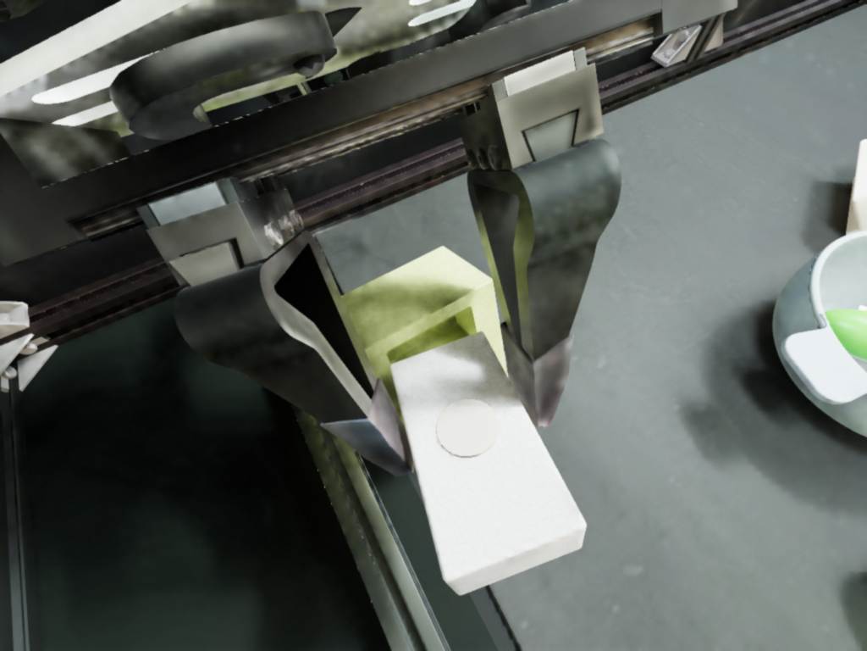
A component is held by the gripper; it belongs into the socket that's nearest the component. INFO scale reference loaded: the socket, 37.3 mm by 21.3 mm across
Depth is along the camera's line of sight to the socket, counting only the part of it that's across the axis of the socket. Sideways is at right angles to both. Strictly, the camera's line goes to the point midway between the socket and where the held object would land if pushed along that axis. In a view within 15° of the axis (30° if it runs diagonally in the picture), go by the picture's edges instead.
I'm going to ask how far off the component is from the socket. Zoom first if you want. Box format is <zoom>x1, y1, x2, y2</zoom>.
<zoom>290, 211, 730, 651</zoom>
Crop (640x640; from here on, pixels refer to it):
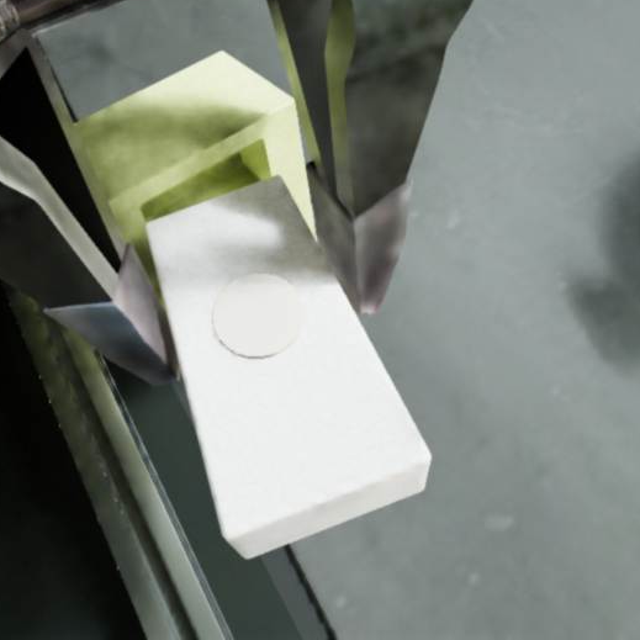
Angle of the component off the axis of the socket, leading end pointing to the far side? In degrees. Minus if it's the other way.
-1
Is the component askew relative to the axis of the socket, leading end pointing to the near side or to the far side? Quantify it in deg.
near side, 1 degree
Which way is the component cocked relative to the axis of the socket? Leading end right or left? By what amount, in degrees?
right, 15 degrees
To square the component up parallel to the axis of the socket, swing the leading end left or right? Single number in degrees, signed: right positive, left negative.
-15
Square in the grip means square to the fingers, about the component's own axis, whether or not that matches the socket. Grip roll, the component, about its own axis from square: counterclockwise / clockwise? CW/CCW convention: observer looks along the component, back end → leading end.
clockwise
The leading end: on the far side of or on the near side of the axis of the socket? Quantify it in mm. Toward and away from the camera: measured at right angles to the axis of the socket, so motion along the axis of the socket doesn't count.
far side, 2 mm
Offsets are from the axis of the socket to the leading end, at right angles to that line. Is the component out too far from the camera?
Yes
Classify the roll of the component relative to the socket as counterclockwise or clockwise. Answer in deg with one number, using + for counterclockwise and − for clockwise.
2
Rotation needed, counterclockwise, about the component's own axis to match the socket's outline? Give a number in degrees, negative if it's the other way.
-2
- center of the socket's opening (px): [212, 199]
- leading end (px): [220, 221]
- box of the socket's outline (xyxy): [138, 137, 275, 259]
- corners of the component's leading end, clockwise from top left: [143, 221], [279, 171], [289, 220], [165, 266]
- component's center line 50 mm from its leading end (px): [290, 404]
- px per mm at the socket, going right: 3.7
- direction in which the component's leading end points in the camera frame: [-0.26, -0.65, 0.71]
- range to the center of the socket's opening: 14.7 cm
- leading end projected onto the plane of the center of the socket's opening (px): [209, 208]
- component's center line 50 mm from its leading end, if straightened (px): [344, 364]
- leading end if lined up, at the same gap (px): [223, 211]
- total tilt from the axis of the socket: 15 degrees
